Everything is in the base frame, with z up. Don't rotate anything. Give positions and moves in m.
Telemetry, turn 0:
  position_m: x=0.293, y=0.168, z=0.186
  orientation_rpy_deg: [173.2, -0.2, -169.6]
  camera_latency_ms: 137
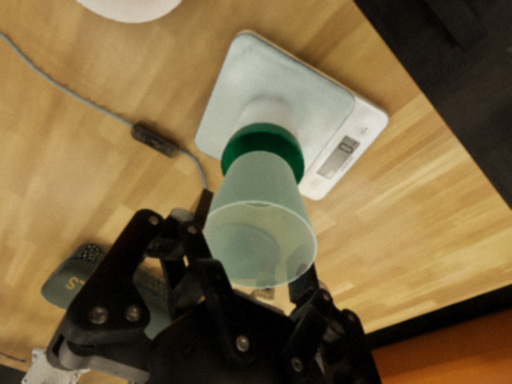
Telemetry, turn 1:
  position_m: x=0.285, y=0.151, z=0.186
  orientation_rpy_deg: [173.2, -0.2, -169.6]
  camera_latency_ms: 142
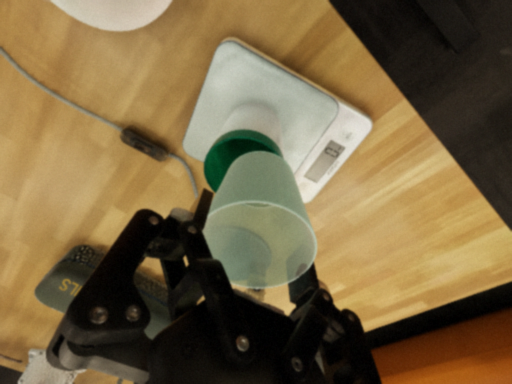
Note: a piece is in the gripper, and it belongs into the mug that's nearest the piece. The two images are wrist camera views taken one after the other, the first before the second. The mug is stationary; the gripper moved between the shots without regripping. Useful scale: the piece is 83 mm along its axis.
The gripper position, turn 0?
x=0.293, y=0.168, z=0.186
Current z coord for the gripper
0.186
